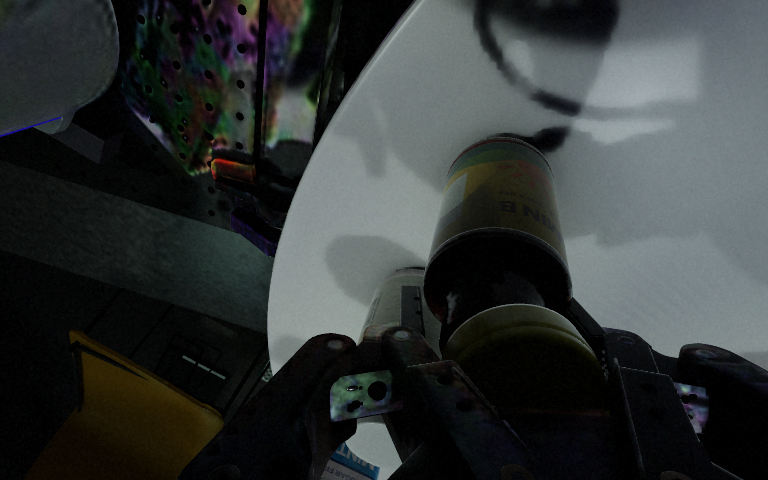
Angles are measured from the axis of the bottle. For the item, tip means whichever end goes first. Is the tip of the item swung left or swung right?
It's swung left.

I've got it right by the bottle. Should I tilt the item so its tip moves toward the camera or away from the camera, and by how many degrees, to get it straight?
Tip toward the camera, 12°

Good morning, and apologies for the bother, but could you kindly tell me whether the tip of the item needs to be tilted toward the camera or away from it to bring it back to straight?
Toward

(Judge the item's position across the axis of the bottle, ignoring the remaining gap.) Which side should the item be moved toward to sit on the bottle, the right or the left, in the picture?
left

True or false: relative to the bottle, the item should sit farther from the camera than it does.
True

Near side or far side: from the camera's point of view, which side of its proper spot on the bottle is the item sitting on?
Near side

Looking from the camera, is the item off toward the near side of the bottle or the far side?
Near side
